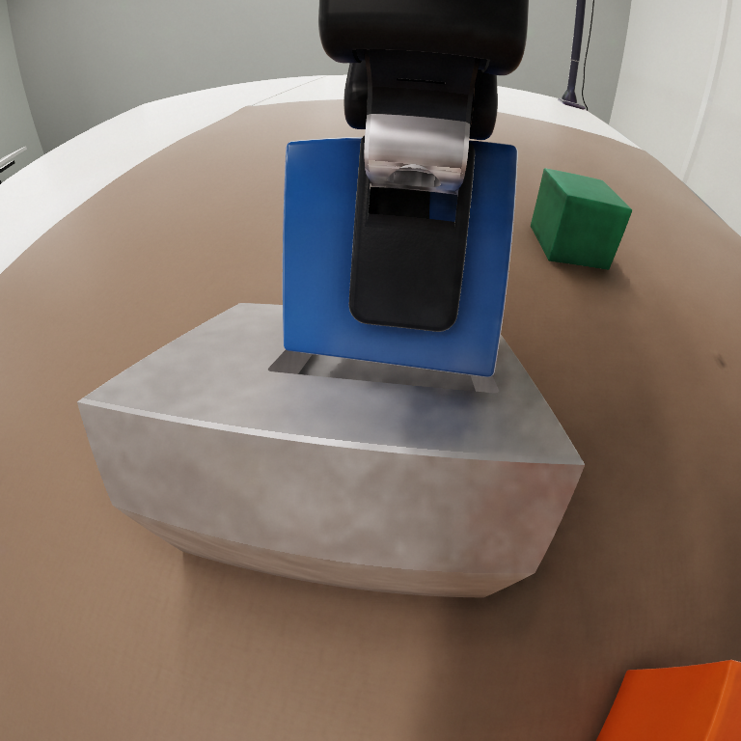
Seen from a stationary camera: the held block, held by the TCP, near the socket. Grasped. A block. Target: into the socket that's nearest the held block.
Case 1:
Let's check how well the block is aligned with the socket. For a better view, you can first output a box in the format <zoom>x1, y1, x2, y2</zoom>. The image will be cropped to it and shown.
<zoom>150, 180, 610, 640</zoom>
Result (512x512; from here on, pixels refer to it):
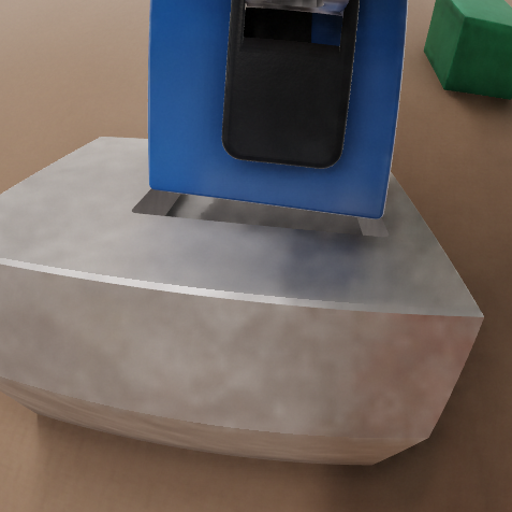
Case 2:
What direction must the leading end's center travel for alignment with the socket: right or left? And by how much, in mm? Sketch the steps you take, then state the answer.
Leading end at (280, 174), socket at (266, 182)
Gap along the axis ≈ 2.7 mm
Pushed straight in, it lands at (279, 184)
Its miss has a component of 13.0 px right
Scale that way ≈ 3.94 px/mm
Offset = 13.0 / 3.94 = 3.3 mm
=> 3.3 mm left
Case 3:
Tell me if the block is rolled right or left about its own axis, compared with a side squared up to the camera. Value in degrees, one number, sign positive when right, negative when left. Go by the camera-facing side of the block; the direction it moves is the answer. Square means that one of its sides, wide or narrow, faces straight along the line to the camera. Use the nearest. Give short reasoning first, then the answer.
Across its leading end, its midline runs from (188, 163) to (377, 186)
Square to the camera, that would run from (184, 167) to (376, 182)
So it's rolled about 9° left
=> -9
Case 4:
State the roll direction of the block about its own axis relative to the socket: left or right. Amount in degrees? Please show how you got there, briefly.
Across its leading end, its midline runs from (188, 163) to (377, 186)
Matched to the socket, that would run from (184, 167) to (376, 182)
So it's rolled about 8° left
=> 8° left
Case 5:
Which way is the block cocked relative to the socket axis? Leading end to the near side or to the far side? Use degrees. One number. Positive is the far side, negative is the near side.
-2
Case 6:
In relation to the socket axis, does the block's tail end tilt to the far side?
yes
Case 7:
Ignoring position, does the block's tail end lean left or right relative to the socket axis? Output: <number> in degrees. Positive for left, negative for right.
1
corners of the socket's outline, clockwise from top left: (188, 149), (355, 163), (390, 237), (129, 212)
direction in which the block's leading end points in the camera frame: [-0.05, 0.93, 0.36]
